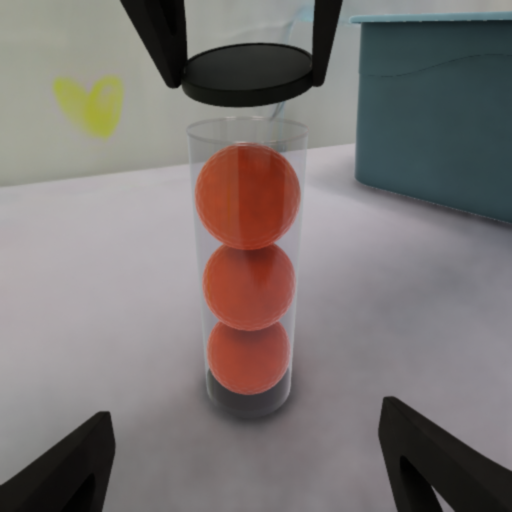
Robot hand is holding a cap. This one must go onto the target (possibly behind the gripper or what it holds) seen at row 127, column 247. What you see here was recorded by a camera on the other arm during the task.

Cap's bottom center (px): x=248, y=78
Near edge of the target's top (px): x=247, y=142
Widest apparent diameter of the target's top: 124 px
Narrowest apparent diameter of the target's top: 26 px
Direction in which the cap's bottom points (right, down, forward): [0.06, 0.72, 0.70]
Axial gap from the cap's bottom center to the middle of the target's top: 0.0167 m
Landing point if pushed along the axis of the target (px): x=248, y=127

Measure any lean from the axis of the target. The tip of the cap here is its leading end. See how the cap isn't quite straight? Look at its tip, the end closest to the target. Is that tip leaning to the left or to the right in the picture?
Right

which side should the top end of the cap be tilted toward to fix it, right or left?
right

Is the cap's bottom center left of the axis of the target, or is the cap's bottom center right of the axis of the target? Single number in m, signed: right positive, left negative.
+0.0004

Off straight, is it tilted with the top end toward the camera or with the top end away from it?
Top toward

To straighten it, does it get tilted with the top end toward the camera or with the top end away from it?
Top away
